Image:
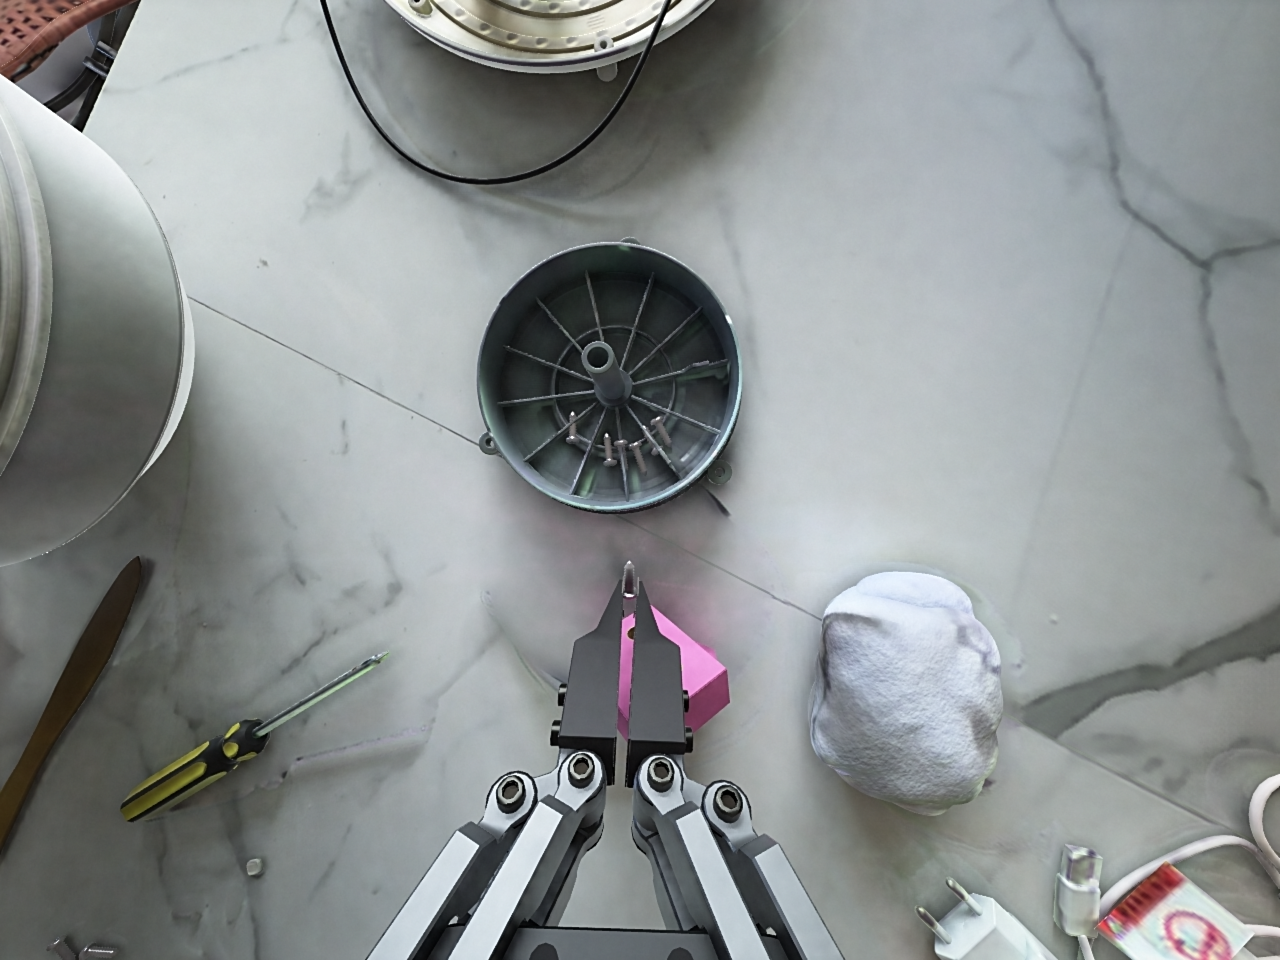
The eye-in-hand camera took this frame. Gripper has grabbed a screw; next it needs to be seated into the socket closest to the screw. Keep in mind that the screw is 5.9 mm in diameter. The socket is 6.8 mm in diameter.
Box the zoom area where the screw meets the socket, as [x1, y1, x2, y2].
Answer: [570, 540, 720, 690]
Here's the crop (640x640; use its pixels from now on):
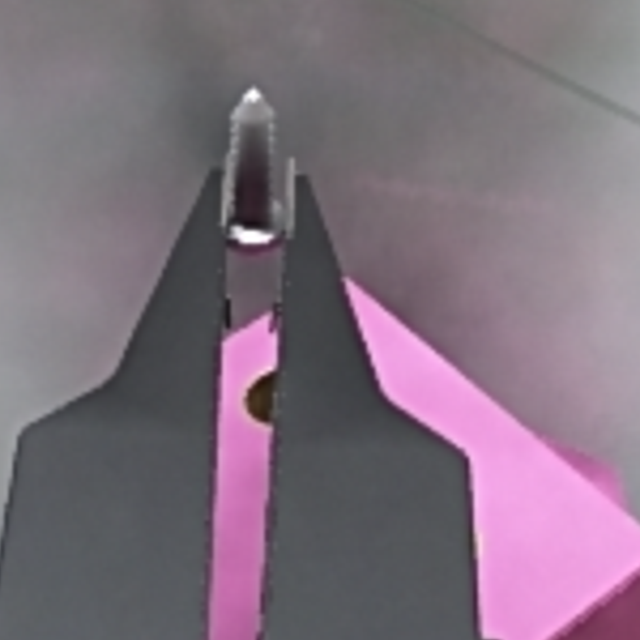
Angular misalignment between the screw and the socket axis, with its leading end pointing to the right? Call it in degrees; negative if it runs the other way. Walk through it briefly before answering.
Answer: Leading end at (253, 239)
10 mm back along its center line: (253, 144)
If it were straight, that would be at (233, 143)
The difference has a component of 18.8 px to the right
At about 12.28 px/mm, that's 18.8 / 12.28 = 1.5 mm
Its rear end leans asin(1.5 / 10) = 9° that way, so its leading end points to the left
So: -9
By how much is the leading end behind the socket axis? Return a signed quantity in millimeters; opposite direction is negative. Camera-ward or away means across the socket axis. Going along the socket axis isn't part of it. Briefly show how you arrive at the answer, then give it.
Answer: Leading end at (253, 239), socket at (281, 396)
Gap along the axis ≈ 20.8 mm
Pushed straight in, it lands at (290, 424)
Its miss has a component of 28.9 px toward the viewer
Scale that way ≈ 8.24 px/mm
Offset = 28.9 / 8.24 = 3.5 mm
So: -3.5
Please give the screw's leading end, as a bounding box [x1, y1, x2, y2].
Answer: [217, 215, 289, 264]
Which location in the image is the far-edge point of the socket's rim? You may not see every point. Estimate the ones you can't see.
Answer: (276, 369)
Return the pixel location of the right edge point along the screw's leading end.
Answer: (288, 236)
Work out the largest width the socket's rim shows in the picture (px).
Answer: 76
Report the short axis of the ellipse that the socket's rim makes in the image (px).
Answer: 55
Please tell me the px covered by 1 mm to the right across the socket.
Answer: 11.1
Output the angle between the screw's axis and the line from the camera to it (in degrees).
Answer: 49
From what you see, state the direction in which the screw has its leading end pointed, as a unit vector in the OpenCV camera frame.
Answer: [-0.01, 0.90, 0.44]
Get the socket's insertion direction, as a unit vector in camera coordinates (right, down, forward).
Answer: [0.15, 0.90, 0.41]
